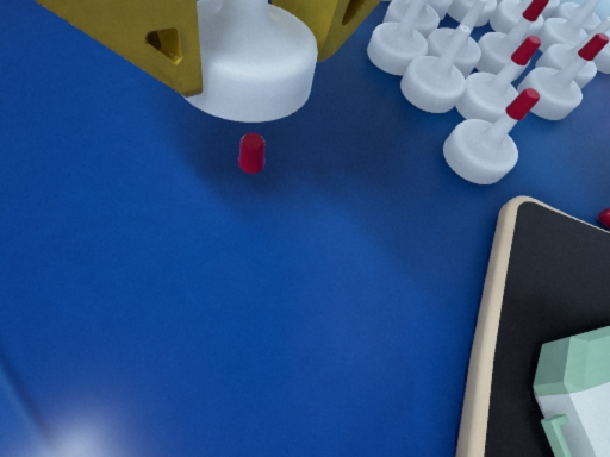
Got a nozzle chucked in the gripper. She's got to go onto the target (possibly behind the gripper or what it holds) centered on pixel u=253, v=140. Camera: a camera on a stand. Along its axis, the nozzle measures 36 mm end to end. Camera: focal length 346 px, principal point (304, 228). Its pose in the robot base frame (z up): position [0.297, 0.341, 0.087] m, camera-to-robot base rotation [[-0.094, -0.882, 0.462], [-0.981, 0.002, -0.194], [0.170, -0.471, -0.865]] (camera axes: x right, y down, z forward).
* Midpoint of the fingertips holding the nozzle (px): (248, 73)
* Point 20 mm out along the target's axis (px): (256, 83)
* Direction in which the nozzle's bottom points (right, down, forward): [-0.17, 0.56, 0.81]
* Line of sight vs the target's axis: 42.4 degrees
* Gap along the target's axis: 20.8 mm
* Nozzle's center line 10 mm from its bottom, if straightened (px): (245, 39)
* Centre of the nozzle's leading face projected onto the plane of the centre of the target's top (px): (243, 138)
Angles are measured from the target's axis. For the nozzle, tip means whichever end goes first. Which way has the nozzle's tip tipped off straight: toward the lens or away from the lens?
Toward the lens, by 6.1°.
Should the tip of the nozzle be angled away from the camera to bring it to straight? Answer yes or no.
yes
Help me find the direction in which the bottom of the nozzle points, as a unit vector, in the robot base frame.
[-0.11, 0.01, -0.99]
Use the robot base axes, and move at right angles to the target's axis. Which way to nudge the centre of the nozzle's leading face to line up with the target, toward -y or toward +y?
-y
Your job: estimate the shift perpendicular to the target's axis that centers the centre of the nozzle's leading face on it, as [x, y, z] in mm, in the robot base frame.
[-0.3, -2.9, 0.0]
